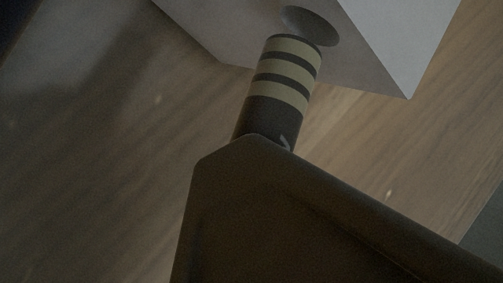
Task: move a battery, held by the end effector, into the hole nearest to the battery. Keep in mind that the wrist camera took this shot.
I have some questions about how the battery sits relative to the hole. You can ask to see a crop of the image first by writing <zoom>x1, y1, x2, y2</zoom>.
<zoom>150, 0, 370, 220</zoom>
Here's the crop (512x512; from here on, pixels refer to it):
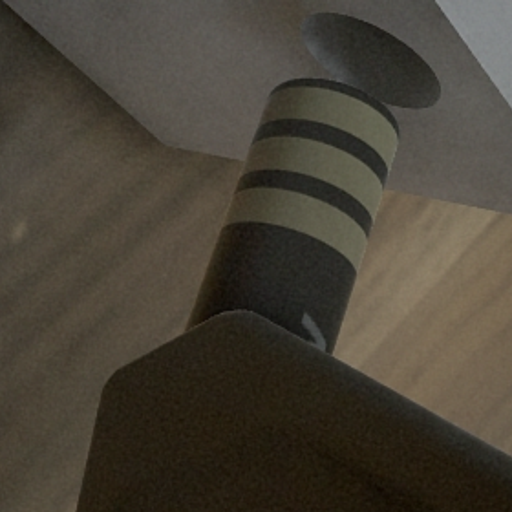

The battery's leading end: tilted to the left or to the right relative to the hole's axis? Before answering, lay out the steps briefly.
Leading end at (338, 104)
10 mm back along its center line: (298, 222)
If it were straight, that would be at (273, 218)
The difference has a component of 23.5 px to the right
At about 13.9 px/mm, that's 23.5 / 13.9 = 1.7 mm
Its back end leans asin(1.7 / 10) = 10° that way, so its leading end points to the left
Final answer: Left

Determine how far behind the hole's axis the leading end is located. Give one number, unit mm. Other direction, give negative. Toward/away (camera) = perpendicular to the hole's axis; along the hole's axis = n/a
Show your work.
Leading end at (338, 104), hole at (369, 62)
Gap along the axis ≈ 3.0 mm
Pushed straight in, it lands at (357, 70)
Its miss has a component of 13.1 px away from the viewer
Scale that way ≈ 5.61 px/mm
Offset = 13.1 / 5.61 = 2.3 mm
Final answer: 2.3

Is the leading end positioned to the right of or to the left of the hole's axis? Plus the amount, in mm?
0.5 mm left

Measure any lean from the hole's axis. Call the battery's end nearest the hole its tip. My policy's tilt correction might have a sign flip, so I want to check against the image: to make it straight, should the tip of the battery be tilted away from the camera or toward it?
The tip should be tilted toward the camera.

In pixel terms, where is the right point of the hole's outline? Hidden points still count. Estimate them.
(438, 101)

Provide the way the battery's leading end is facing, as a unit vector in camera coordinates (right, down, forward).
[0.31, -0.90, 0.30]

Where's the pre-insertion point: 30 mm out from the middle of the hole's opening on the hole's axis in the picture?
(165, 425)
